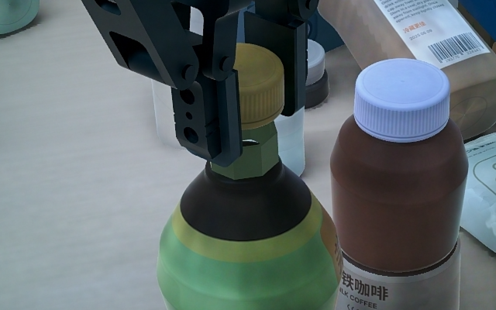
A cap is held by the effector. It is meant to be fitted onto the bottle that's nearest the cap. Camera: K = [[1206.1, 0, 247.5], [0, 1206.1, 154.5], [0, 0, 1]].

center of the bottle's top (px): x=241, y=128
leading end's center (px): x=239, y=103
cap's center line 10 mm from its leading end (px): x=239, y=80
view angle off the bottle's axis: 55 degrees
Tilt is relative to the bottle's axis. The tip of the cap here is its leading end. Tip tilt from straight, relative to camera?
3° away from the camera.
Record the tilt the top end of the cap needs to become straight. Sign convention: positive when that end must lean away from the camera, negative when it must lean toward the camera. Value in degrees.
3°
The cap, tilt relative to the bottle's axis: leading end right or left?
left
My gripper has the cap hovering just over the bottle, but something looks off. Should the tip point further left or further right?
Further right.
